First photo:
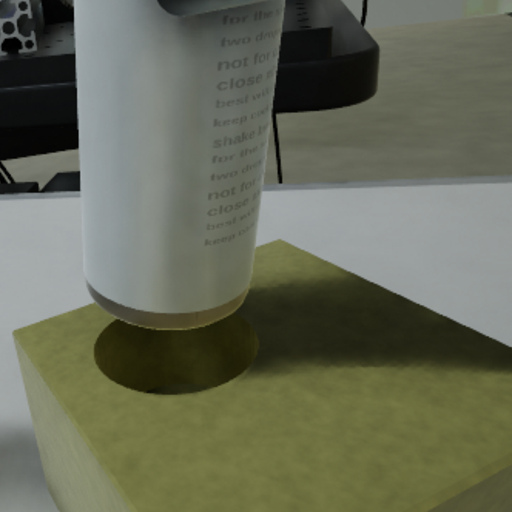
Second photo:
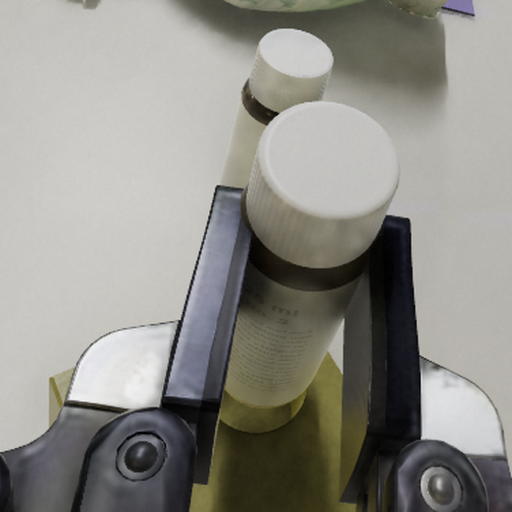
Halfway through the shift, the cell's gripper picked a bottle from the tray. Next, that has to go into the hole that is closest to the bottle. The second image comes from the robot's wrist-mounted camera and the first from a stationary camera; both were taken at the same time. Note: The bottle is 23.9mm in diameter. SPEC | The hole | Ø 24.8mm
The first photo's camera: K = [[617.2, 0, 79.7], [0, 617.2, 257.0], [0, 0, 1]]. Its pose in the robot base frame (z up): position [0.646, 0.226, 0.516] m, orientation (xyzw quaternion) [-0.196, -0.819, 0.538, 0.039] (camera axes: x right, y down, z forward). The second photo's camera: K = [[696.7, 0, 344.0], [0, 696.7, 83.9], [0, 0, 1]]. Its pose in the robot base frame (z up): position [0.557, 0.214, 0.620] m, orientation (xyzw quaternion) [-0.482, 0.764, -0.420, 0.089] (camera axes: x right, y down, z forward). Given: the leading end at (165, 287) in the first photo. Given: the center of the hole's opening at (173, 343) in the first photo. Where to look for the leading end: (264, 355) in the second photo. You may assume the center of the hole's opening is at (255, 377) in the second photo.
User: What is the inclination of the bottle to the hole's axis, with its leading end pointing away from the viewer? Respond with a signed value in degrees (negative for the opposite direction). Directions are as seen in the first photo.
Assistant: 4.4

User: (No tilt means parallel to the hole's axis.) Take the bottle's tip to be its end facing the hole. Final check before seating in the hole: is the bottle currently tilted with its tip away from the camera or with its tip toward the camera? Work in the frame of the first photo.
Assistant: It is tilted with its tip 4.4° away from the camera.

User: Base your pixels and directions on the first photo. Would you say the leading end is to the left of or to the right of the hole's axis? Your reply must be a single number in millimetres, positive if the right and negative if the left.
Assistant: -0.4

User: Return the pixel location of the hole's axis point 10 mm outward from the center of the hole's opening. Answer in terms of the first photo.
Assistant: (168, 285)

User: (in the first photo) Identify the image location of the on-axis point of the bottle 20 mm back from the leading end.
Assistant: (170, 159)

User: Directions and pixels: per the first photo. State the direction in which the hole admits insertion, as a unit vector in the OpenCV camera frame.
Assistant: [0.15, 0.90, 0.42]

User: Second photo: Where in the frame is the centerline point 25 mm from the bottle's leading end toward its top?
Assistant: (280, 309)

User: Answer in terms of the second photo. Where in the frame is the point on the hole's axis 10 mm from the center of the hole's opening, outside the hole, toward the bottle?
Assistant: (263, 356)

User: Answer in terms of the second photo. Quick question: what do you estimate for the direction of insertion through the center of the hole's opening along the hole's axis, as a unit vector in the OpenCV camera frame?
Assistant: [-0.27, 0.73, 0.63]

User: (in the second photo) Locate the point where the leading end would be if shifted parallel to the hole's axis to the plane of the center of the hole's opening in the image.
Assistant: (256, 375)

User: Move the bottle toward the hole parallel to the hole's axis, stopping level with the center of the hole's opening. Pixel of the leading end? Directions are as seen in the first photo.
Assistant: (171, 342)

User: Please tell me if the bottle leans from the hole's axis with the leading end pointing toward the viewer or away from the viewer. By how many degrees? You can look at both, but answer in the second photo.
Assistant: Away, 7.9°

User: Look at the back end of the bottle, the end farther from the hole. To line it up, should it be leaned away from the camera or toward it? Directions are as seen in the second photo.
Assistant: Away
